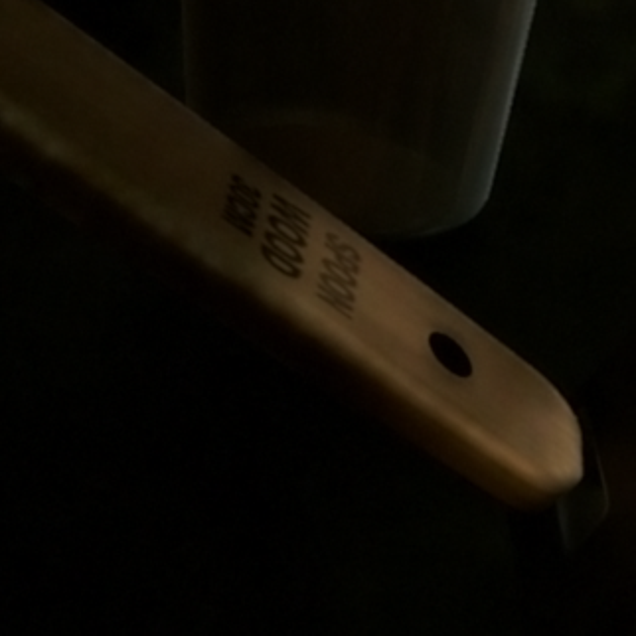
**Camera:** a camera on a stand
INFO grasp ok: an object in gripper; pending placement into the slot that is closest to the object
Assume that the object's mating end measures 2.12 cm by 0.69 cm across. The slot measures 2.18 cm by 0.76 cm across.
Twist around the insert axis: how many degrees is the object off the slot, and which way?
8°, clockwise
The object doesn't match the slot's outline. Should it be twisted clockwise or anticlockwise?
anticlockwise
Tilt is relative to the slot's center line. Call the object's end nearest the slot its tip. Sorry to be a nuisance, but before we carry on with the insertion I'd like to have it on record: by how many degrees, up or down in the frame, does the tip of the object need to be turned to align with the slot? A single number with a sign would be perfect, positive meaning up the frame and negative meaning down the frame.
+4°
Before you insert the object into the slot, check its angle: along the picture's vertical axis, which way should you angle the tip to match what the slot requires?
Up
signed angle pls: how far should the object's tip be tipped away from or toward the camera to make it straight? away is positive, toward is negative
-2°
